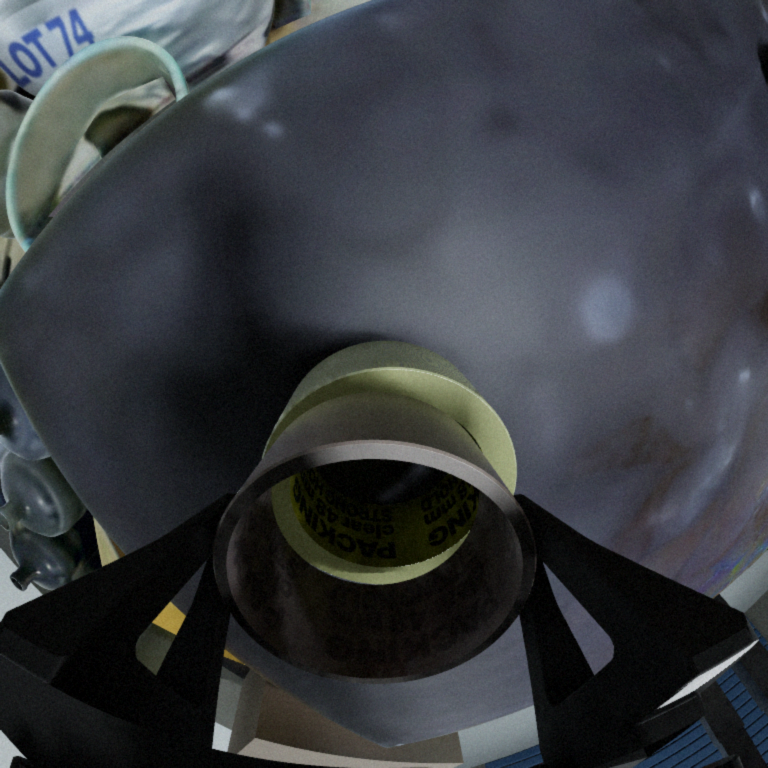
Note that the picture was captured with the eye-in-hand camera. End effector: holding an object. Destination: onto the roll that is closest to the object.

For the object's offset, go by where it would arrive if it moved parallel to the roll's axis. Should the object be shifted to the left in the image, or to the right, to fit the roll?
It should be shifted to the right.

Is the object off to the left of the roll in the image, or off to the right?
It's off to the left.

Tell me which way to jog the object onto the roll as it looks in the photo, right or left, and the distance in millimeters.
Right, 5.9 millimeters

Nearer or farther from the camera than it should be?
nearer

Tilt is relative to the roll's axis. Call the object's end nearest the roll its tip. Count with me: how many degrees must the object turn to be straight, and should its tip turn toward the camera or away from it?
6 degrees, toward the camera.
